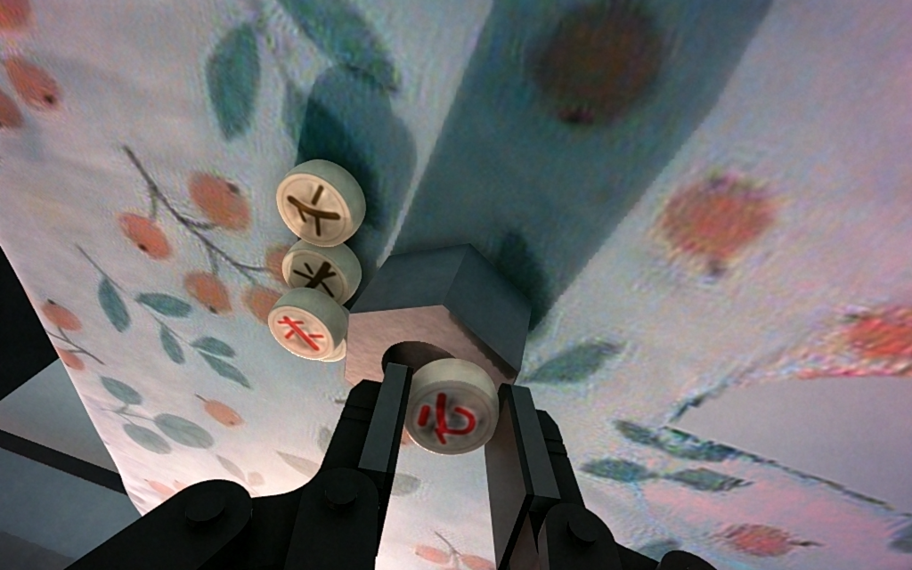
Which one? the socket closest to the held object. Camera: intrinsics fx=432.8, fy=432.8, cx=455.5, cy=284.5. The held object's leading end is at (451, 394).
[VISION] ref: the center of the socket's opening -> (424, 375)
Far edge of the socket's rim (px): (415, 401)
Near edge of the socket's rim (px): (434, 345)
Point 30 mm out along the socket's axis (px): (384, 469)
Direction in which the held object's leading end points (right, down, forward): [0.00, -0.40, 0.92]
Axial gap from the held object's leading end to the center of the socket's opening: 5.0 mm
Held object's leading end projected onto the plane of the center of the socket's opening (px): (455, 381)
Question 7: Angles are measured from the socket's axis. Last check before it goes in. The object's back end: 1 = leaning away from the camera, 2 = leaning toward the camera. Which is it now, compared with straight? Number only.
2
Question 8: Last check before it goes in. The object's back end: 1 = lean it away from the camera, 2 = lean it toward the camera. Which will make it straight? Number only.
1
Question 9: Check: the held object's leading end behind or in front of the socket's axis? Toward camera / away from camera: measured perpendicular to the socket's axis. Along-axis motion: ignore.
In front
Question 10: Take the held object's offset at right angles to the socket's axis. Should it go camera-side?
No.
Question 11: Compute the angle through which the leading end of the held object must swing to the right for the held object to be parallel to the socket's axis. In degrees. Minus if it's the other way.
10
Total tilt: 19°
